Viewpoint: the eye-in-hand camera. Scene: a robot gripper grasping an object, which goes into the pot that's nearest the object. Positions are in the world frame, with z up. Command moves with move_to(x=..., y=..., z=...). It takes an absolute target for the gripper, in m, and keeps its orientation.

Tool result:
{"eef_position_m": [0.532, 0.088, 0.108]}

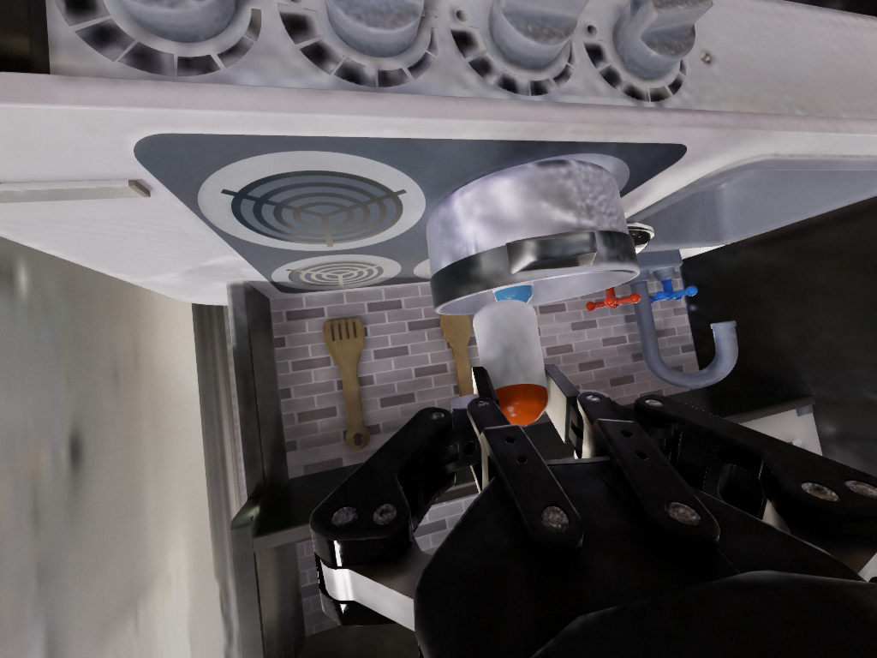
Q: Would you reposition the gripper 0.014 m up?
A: move_to(x=0.532, y=0.088, z=0.122)
